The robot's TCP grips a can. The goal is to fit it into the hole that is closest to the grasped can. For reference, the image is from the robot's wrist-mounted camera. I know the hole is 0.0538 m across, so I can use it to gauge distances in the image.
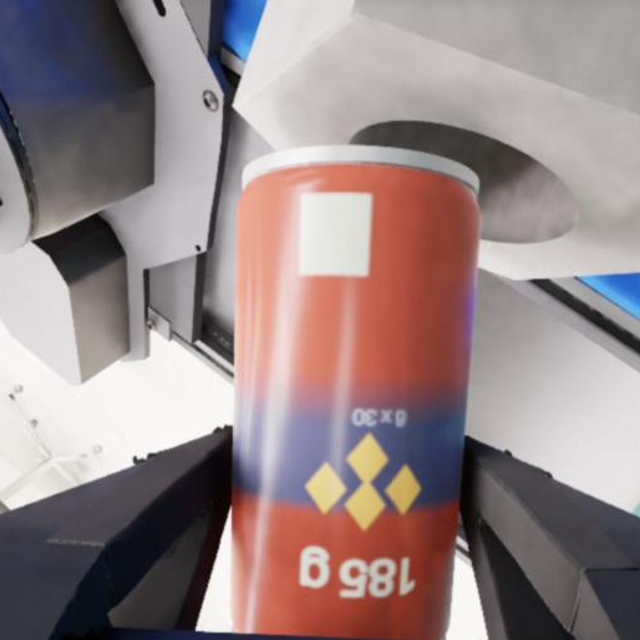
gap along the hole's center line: 8.1 mm
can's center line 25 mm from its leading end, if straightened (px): [321, 293]
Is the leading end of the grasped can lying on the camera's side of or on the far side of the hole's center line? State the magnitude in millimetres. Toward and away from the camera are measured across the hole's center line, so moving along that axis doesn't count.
5.4 mm to the camera's side
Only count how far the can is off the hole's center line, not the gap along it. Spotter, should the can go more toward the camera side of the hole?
No
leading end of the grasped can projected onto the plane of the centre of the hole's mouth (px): [372, 147]
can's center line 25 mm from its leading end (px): [354, 301]
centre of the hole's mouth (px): [459, 190]
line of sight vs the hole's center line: 67.7 degrees
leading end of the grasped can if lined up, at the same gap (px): [446, 224]
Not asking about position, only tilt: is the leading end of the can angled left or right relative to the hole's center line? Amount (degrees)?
16.9 degrees left
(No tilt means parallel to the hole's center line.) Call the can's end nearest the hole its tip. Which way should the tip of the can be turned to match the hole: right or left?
Right
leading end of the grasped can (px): [360, 183]
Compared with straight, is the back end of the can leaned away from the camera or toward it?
Away from the camera
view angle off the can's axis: 75.7 degrees
